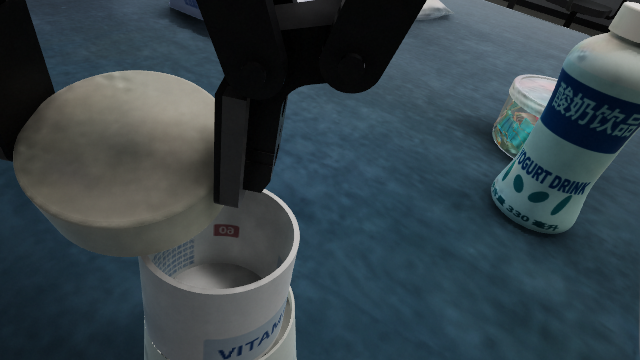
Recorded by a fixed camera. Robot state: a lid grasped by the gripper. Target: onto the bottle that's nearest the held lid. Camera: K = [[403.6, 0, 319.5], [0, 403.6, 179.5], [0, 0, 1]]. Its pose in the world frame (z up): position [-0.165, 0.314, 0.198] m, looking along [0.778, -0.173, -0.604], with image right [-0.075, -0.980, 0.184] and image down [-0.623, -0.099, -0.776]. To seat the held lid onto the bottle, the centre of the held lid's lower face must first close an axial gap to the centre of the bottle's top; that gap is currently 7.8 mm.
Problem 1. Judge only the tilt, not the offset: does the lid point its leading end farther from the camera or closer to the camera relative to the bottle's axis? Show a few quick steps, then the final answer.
If it were straight, the lid would be seen about 52° from end-on
It's seen about 37° from end-on
Its top leans 52 - 37 = 15° closer to the camera, so its leading end points farther from the camera
Final answer: Farther
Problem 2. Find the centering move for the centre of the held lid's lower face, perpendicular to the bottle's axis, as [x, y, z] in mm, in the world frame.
[-11.3, -25.2, 0.0]
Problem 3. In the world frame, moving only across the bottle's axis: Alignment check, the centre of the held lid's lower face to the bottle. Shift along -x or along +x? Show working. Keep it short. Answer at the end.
Move right ≈ 22.4 mm, along [0.20, -0.98, 0.00]
Move farther from the camera ≈ -16.1 mm, along [0.98, 0.20, 0.00]
x: 22.4 × 0.2 + -16.1 × 0.98 = -11.3 mm
Final answer: -x
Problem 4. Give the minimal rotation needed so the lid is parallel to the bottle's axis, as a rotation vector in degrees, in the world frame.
[2, 17, 0]
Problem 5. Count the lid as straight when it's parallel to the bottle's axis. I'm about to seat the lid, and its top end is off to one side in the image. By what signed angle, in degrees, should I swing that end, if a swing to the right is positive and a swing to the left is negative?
5°
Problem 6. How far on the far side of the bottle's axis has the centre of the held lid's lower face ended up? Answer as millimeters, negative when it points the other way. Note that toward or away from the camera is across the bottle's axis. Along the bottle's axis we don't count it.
16.1
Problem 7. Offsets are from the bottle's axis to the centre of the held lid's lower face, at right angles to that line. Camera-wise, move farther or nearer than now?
Nearer
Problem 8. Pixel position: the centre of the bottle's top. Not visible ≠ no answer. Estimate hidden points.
(221, 227)
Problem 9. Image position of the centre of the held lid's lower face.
(143, 177)
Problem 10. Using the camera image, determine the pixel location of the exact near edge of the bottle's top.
(230, 294)
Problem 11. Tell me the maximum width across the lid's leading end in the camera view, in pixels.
190
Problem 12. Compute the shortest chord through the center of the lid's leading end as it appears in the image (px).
141
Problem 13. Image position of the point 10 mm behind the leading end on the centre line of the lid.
(136, 157)
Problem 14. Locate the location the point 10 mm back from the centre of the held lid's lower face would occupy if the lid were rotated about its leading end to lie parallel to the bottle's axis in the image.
(140, 150)
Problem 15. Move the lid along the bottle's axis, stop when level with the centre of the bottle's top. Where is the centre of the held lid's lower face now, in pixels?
(145, 196)
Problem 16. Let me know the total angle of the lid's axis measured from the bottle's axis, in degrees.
17
